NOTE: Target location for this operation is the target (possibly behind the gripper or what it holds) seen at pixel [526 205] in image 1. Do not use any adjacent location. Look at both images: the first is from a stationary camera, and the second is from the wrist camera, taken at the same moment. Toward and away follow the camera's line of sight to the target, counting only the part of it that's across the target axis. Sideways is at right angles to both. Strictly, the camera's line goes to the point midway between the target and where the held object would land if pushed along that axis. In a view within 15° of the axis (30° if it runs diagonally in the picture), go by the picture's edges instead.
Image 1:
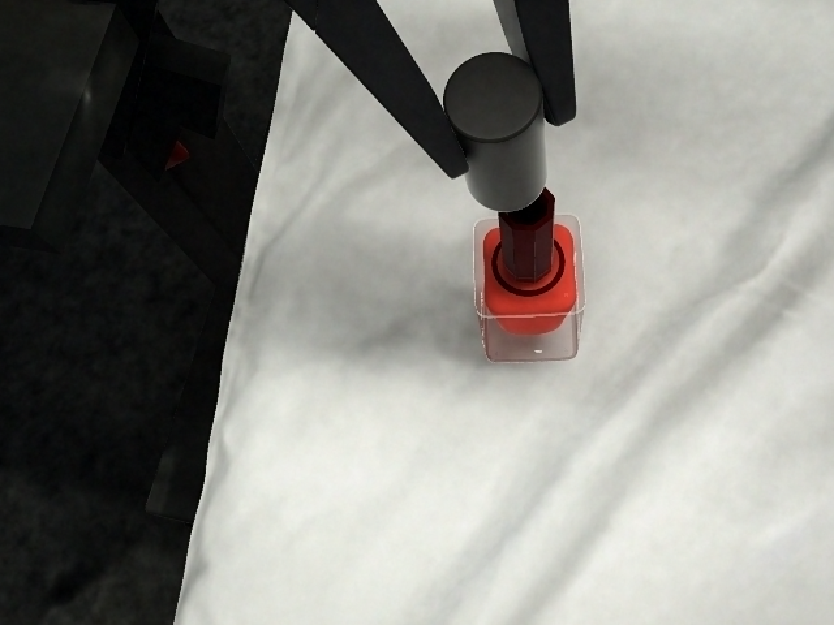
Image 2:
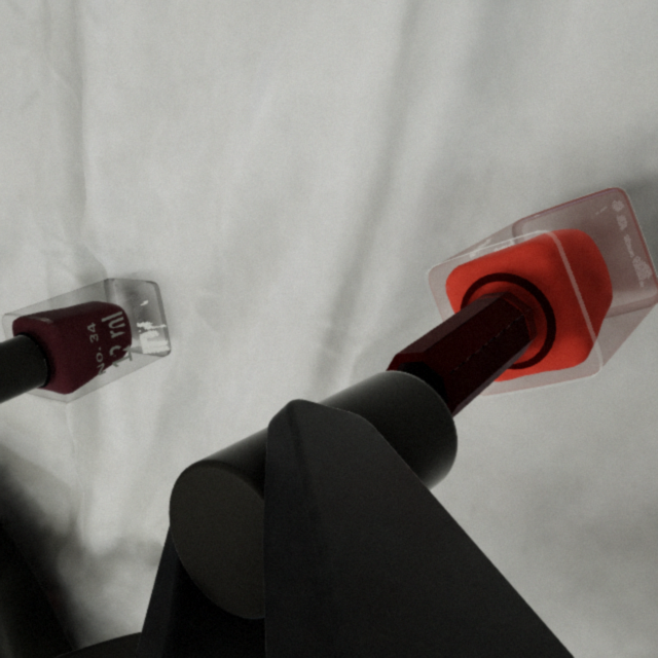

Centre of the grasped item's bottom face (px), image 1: (506, 173)
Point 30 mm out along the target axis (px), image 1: (524, 133)
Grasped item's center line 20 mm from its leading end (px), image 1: (498, 132)
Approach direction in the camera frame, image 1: [0.13, 0.33, 0.93]
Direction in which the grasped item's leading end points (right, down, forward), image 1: [0.17, 0.23, 0.96]
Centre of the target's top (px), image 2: (419, 390)
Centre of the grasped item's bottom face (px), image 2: (401, 430)
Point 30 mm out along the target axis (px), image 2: (297, 486)
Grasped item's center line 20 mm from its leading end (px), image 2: (312, 486)
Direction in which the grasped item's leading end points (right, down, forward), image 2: [0.58, -0.22, 0.78]
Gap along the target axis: 12.2 mm
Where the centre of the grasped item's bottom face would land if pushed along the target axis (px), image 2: (444, 395)
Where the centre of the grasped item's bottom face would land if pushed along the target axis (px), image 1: (508, 200)

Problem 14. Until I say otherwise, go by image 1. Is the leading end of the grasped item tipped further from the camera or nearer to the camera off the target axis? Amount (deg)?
6° further

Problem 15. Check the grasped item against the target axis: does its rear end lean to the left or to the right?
Left

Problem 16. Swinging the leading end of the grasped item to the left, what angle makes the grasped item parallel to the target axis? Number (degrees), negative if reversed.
2

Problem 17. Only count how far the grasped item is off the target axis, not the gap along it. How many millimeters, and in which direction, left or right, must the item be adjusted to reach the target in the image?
3.9 mm, right

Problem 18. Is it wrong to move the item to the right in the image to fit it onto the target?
No

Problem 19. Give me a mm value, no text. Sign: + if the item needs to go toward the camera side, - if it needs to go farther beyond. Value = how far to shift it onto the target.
1.5

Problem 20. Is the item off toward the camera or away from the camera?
away from the camera

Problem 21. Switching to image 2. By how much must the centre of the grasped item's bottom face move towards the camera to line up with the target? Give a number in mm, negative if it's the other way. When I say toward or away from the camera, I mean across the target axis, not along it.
-3.0

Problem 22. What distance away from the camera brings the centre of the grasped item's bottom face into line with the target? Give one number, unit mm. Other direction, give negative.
3.0
